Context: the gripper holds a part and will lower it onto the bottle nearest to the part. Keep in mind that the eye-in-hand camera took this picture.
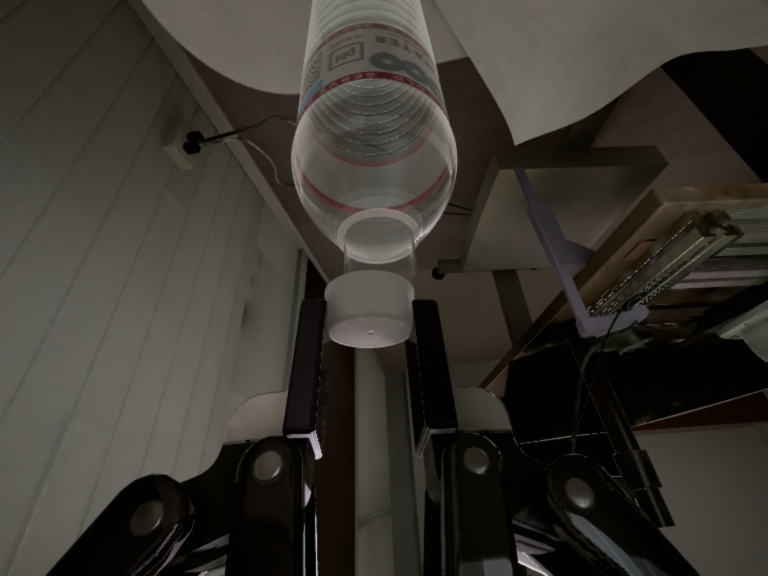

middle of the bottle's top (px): [378, 240]
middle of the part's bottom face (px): [369, 294]
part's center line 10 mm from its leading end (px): [370, 324]
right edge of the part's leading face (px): [414, 293]
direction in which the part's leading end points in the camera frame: [-0.04, -0.87, 0.50]
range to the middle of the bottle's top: 11.5 cm
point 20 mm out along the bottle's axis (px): [381, 291]

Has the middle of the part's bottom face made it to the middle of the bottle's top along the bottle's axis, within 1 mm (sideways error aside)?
no
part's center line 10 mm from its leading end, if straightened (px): [370, 323]
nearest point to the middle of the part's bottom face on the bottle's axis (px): [381, 294]
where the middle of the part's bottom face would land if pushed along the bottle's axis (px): [368, 240]

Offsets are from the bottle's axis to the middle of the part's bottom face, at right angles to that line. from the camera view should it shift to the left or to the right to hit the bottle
to the right

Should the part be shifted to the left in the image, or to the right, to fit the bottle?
It should be shifted to the right.
